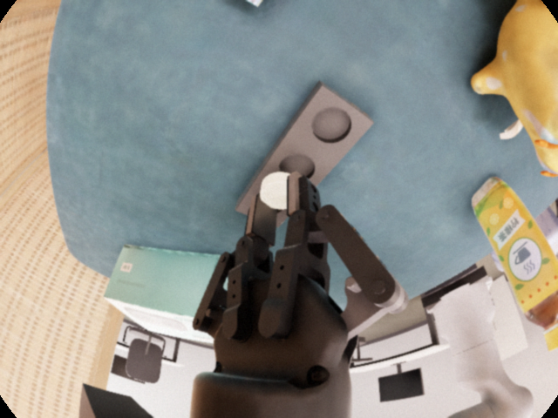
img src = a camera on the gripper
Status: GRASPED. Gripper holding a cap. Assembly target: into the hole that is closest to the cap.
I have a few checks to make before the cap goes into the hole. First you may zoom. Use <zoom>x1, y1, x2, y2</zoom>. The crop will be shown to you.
<zoom>230, 90, 360, 220</zoom>
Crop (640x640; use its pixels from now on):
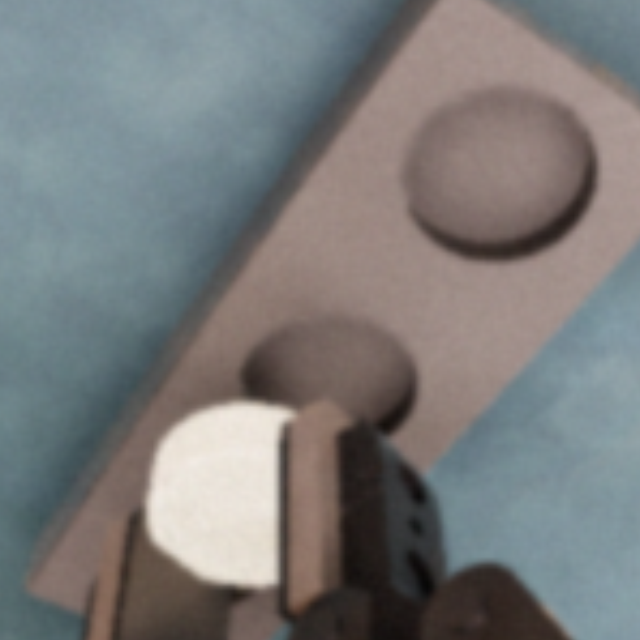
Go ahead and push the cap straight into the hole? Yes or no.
No. Tilt the cap's rear end 5 deg nearer to the camera, pivoting on its leading end. Move the cap 12.9 mm to the right. Then guide it straight in.
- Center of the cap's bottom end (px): (249, 470)
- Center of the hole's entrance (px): (328, 388)
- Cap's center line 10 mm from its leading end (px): (247, 517)
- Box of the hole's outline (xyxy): [238, 312, 417, 457]
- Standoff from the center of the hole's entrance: 21.8 mm
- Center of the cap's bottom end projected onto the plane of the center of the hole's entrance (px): (251, 388)
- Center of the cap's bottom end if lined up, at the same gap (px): (333, 470)
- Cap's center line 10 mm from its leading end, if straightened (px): (247, 513)
